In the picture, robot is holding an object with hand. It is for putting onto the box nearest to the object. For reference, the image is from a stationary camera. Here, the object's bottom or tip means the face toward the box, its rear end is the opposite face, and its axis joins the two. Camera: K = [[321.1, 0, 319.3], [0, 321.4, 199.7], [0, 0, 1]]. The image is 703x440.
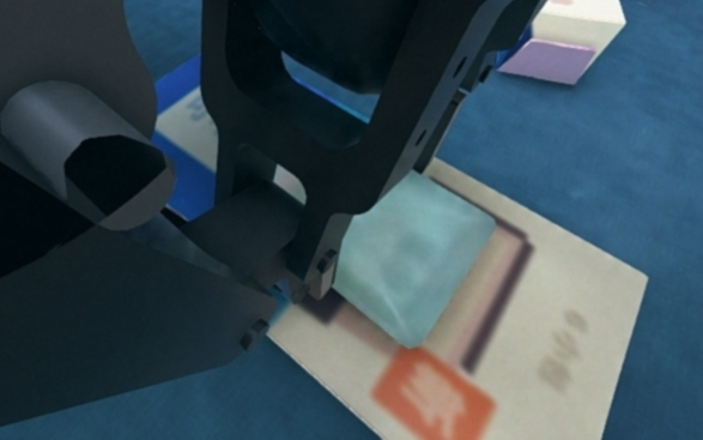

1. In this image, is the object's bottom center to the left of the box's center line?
No
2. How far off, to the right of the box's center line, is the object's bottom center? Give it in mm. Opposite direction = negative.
+12.8
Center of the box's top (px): [322, 202]
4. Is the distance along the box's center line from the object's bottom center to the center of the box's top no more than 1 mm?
No
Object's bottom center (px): [356, 208]
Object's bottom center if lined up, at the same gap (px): [322, 197]
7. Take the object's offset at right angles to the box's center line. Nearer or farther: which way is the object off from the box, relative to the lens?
Nearer
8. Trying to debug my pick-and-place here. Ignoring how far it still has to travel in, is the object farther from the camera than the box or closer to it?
Closer
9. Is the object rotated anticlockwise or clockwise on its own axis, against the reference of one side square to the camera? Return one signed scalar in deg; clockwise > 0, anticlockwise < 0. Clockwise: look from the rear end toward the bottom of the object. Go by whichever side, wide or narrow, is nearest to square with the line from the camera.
+24
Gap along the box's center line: 3.7 mm
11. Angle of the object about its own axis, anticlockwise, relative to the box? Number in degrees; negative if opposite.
-1
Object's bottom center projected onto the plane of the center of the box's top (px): [354, 213]
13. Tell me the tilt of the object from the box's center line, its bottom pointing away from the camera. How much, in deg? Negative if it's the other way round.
0
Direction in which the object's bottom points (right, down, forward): [-0.02, 0.49, 0.87]
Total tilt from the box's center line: 0°
